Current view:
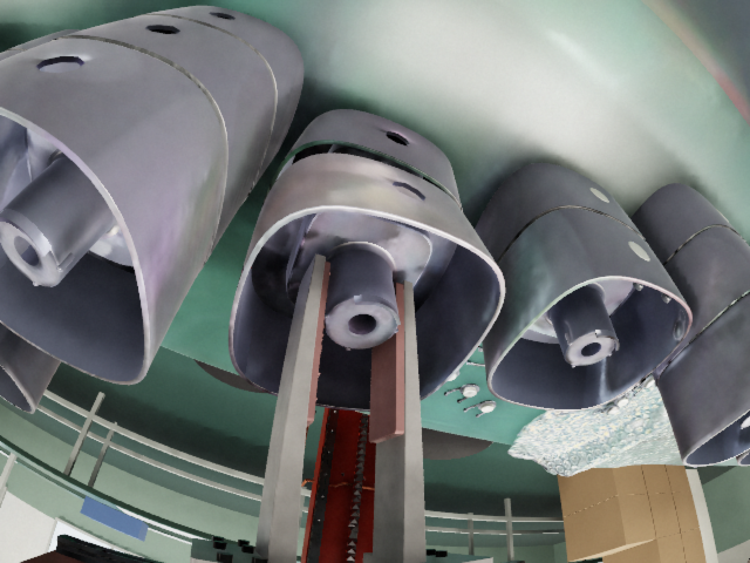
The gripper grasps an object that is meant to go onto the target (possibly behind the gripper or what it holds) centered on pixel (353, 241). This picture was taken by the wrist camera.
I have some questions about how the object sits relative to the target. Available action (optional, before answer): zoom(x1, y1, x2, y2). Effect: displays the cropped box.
zoom(170, 0, 550, 380)
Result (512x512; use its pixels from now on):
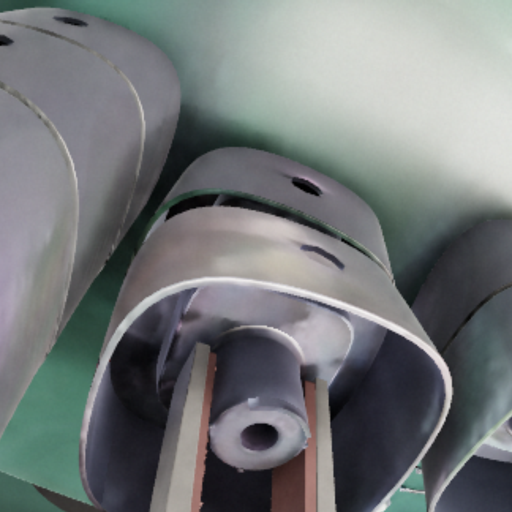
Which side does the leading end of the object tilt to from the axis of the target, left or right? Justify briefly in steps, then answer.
Leading end at x=247, y=347
30 mm back along its center line: x=256, y=415
If it were straight, that would be at x=234, y=422
The difference has a component of 20.4 px right
At about 4.01 px/mm, that's 20.4 / 4.01 = 5.1 mm
Its rear end leans asin(5.1 / 30) = 10° that way, so its leading end points left
Answer: left
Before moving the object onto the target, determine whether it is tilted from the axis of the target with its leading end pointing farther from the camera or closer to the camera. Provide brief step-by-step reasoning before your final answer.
Leading end at x=247, y=347
30 mm back along its center line: x=256, y=415
If it were straight, that would be at x=234, y=422
The difference has a component of 8.9 px closer to the camera
At about 2.72 px/mm, that's 8.9 / 2.72 = 3.3 mm
Its rear end leans asin(3.3 / 30) = 6° that way, so its leading end points farther from the camera
Answer: farther
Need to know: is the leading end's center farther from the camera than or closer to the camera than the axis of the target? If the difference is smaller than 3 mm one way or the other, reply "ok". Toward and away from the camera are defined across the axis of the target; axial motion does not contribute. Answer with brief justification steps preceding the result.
Leading end at x=247, y=347, target at x=247, y=325
Gap along the axis ≈ 10.1 mm
Pushed straight on, it lands at x=251, y=327
Its miss has a component of 1.2 px farther from the camera
Scale that way ≈ 2.58 px/mm
Offset = 1.2 / 2.58 = 0.5 mm
Answer: ok
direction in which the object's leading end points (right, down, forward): [-0.11, -0.61, 0.78]
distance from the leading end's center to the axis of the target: 1.4 mm
